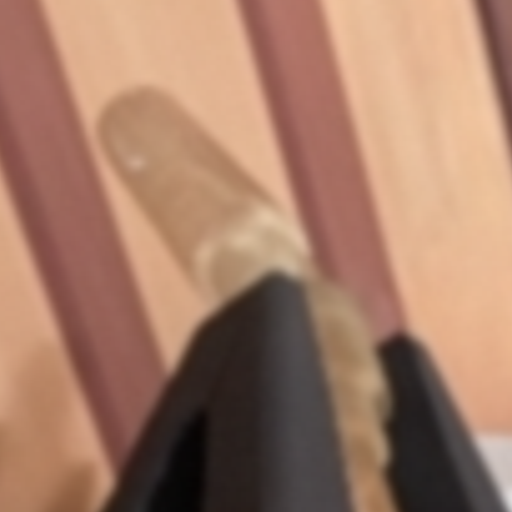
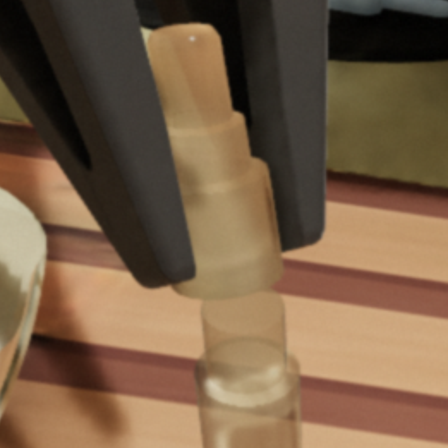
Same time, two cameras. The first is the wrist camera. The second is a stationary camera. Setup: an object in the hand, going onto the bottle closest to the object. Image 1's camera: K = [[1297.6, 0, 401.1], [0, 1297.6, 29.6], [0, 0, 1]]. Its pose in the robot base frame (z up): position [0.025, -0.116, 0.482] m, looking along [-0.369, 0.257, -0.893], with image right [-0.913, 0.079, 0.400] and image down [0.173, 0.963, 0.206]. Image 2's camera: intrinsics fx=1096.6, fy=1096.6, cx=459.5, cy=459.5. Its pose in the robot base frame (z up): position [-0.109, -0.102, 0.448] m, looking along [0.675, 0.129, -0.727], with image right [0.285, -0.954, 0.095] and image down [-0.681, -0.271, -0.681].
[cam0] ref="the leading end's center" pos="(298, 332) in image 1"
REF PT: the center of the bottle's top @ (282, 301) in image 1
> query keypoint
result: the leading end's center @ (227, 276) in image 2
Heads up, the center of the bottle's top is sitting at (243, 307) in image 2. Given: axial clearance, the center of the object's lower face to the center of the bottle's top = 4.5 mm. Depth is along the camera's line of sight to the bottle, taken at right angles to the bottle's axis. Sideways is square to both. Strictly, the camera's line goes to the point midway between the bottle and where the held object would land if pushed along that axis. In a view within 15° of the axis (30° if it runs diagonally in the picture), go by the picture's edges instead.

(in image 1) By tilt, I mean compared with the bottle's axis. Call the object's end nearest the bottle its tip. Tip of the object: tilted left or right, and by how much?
Right by 15°
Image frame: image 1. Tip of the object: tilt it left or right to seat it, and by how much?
Left by 15°
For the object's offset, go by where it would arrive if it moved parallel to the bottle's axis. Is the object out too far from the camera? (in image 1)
Yes
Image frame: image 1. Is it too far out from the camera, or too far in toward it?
Too far out from the camera, 1.6 mm.
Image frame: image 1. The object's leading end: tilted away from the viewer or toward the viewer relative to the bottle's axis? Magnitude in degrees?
6 degrees toward
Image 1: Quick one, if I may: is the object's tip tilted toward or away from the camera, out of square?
Toward
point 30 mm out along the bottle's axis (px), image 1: (390, 435)
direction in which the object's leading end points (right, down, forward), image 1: [-0.24, -0.43, 0.87]
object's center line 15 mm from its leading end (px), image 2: (205, 156)
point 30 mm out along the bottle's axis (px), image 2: (229, 87)
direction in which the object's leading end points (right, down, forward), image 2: [0.05, 0.83, 0.55]
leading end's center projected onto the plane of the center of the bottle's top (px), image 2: (229, 304)
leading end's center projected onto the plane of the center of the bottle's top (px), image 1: (285, 315)
